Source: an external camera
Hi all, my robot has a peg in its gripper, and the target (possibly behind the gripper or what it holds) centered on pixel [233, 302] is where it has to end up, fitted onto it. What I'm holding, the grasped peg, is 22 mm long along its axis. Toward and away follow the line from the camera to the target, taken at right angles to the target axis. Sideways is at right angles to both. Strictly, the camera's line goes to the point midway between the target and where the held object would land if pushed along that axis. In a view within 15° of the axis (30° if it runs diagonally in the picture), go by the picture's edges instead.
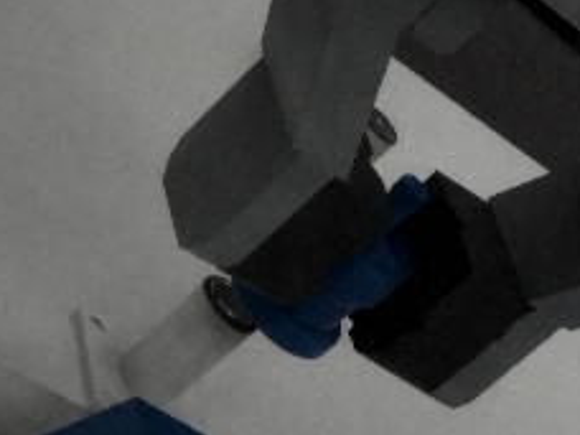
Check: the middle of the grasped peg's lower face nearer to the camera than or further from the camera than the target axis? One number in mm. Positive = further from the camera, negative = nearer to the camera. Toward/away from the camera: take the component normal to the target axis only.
-2.1
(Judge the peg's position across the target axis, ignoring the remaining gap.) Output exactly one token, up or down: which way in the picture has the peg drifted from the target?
down
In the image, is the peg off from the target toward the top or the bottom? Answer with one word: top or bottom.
bottom
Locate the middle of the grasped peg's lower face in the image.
[276, 310]
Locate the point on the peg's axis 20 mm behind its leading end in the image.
[402, 197]
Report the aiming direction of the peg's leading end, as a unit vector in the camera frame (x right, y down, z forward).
[-0.68, 0.58, 0.46]
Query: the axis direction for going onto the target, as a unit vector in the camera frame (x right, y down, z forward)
[-0.68, 0.58, 0.45]
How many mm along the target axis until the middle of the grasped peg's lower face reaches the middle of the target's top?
4.2 mm
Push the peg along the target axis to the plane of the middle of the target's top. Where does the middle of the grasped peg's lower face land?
[250, 333]
